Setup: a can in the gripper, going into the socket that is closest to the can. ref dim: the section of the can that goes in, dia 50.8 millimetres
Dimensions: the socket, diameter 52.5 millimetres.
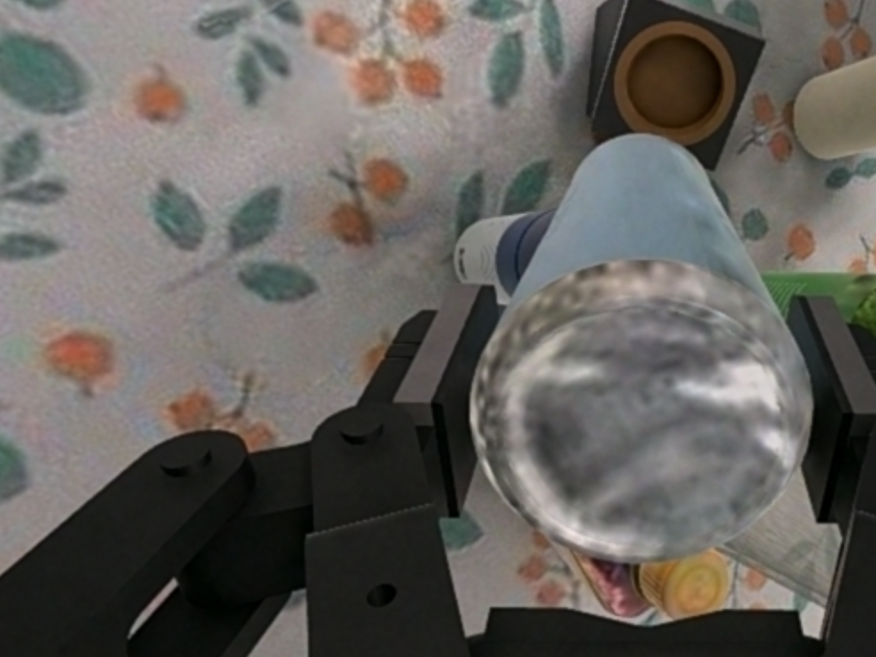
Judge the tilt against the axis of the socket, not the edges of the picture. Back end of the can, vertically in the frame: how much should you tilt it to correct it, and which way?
9°, down
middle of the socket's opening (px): (674, 87)
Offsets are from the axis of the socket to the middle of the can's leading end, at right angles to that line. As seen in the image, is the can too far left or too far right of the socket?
Too far left
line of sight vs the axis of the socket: 14°
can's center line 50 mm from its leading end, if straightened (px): (642, 277)
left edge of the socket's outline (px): (625, 87)
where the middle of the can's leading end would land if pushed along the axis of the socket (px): (639, 92)
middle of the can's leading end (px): (641, 208)
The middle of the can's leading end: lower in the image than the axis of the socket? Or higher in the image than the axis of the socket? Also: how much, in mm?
lower, 2.6 mm
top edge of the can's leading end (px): (639, 133)
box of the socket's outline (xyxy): [625, 34, 724, 136]
